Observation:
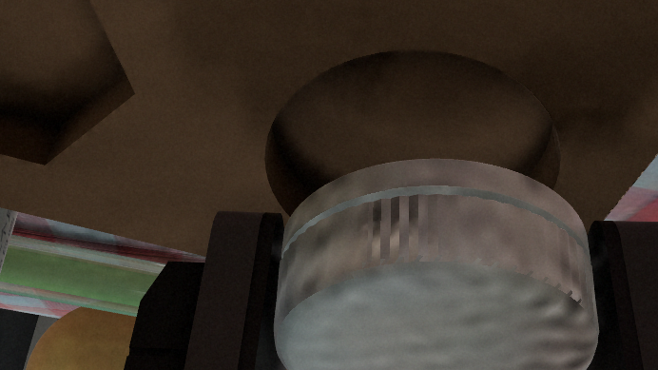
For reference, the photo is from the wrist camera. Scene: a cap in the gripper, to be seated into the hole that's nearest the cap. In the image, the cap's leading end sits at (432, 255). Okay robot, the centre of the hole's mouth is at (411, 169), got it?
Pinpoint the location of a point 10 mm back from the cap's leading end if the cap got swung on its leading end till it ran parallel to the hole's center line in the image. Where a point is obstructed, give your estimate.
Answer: (434, 325)

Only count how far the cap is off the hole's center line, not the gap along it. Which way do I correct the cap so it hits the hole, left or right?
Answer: left

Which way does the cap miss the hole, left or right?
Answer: right

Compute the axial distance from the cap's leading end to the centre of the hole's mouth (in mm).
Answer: 15.1 mm

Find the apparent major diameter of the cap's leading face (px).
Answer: 306 px

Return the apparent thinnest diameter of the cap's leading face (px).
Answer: 172 px

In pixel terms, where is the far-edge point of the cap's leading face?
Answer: (433, 329)

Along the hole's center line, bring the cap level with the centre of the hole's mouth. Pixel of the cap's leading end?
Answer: (430, 166)

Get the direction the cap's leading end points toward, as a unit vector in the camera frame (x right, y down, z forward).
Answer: [0.04, -0.79, 0.62]

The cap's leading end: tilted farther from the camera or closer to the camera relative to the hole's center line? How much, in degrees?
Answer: closer, 6°

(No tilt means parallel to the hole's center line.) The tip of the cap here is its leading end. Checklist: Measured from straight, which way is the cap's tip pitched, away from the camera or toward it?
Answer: The tip is pitched 6° toward the camera.

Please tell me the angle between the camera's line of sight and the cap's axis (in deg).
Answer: 56°

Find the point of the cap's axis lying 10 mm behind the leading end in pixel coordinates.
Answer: (433, 330)

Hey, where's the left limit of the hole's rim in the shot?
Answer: (266, 172)

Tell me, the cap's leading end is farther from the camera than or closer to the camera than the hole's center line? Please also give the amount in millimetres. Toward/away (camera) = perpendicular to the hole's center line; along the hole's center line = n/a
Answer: closer, 0.6 mm

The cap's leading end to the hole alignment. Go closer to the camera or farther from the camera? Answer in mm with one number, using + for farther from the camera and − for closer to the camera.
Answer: 0.6

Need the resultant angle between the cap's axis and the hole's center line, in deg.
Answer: 6°
